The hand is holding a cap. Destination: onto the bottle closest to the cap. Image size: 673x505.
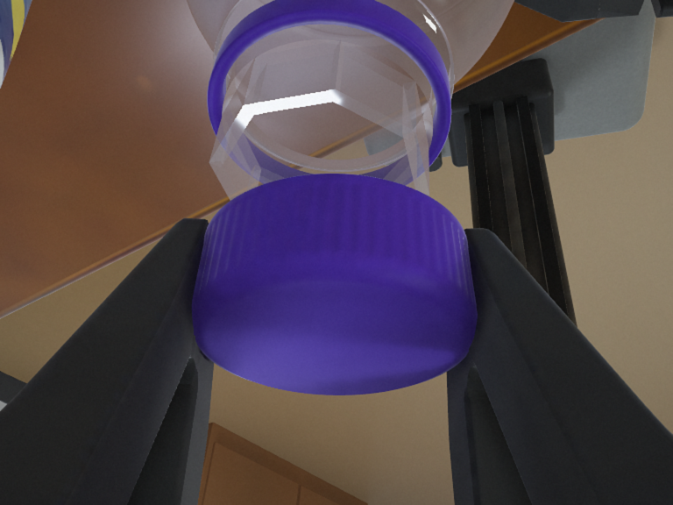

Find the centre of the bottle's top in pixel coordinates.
(320, 179)
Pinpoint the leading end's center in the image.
(335, 256)
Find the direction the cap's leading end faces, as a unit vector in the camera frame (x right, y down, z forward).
[0.02, -0.84, 0.55]
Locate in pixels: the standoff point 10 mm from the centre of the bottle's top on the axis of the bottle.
(311, 249)
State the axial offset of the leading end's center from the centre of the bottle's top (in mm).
5
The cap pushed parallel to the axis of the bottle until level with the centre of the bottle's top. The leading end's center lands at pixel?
(338, 222)
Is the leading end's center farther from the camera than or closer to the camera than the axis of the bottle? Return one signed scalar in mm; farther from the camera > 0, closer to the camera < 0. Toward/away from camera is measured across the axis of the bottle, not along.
+7
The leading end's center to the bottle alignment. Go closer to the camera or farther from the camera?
closer
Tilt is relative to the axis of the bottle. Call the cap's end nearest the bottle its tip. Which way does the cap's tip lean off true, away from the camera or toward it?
Toward
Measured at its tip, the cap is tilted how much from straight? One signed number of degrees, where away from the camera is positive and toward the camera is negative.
-5°
